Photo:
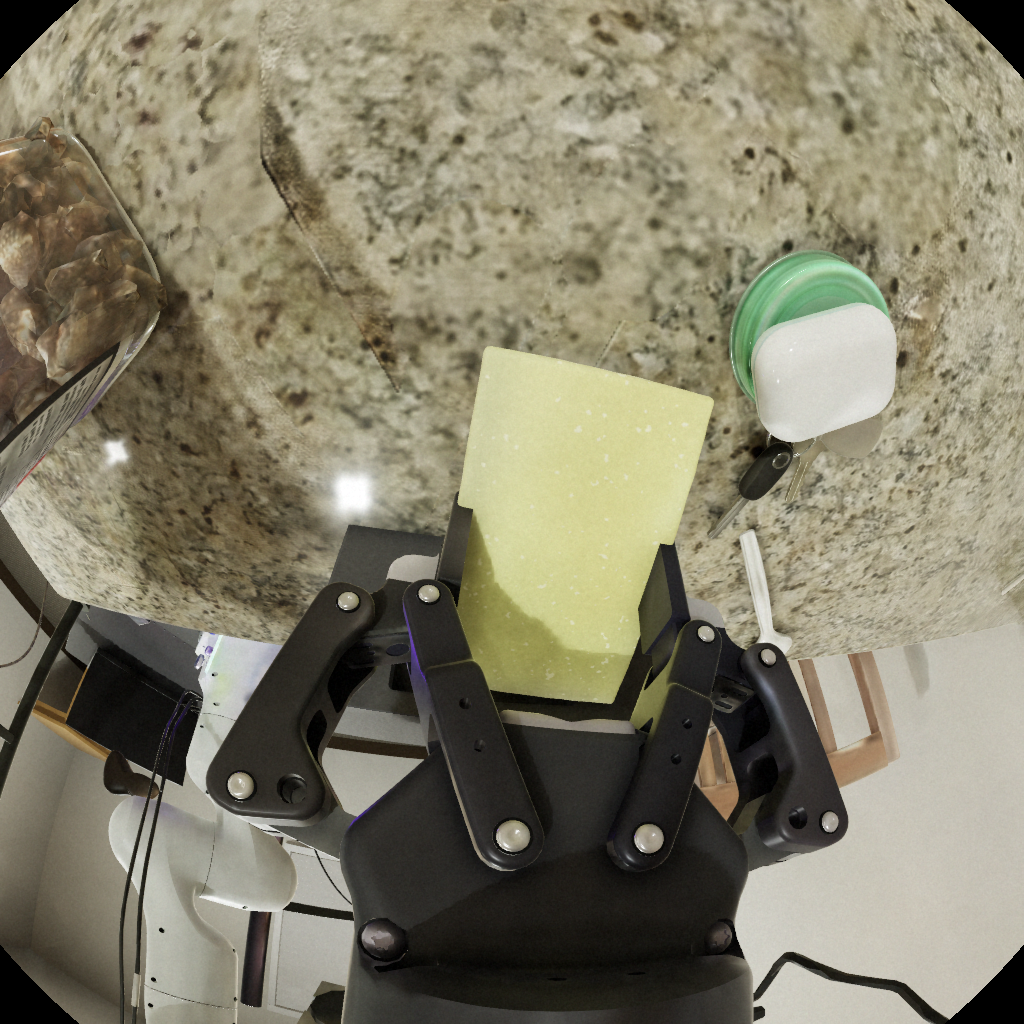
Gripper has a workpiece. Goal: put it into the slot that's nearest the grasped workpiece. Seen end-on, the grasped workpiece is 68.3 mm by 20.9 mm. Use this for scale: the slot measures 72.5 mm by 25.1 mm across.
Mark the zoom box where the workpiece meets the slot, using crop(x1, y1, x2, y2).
crop(240, 240, 770, 770)
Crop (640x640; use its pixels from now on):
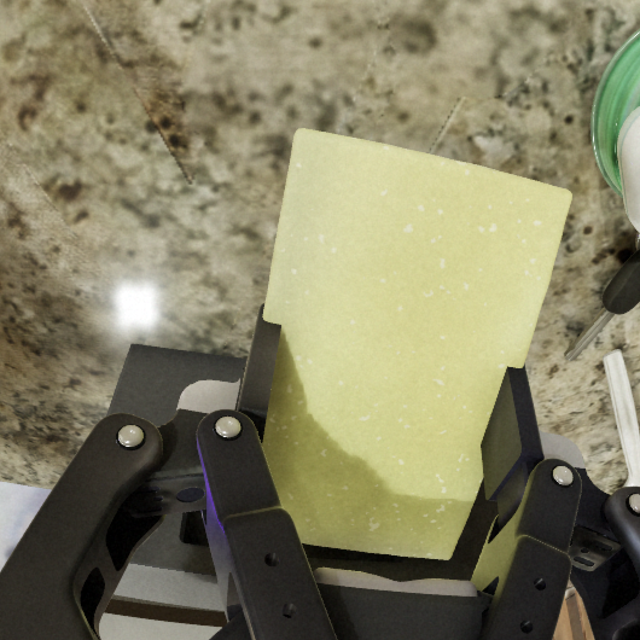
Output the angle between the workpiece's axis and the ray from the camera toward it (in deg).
51 degrees
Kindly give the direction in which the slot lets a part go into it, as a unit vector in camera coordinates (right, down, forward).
[-0.17, 0.73, 0.66]
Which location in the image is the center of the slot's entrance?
(295, 521)
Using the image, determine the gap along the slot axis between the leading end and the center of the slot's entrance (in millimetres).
4.1 mm
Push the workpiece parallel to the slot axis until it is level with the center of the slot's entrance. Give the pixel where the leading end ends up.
(340, 536)
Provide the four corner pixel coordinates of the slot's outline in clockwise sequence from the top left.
(189, 475), (401, 497), (407, 563), (177, 542)
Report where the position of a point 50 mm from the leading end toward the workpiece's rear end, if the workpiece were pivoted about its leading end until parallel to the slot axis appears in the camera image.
(382, 438)
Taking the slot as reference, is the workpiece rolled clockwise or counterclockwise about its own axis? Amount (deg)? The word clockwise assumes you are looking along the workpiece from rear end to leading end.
clockwise, 4 degrees
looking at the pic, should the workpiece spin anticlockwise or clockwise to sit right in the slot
anticlockwise
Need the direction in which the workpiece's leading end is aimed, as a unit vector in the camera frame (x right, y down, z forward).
[-0.19, 0.93, 0.33]
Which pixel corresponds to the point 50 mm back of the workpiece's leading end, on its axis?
(379, 391)
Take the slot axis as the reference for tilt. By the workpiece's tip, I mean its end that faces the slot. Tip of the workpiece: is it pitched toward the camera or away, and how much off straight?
Toward, 22°
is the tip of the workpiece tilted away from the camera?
no
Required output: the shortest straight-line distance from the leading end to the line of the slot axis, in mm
15.1 mm
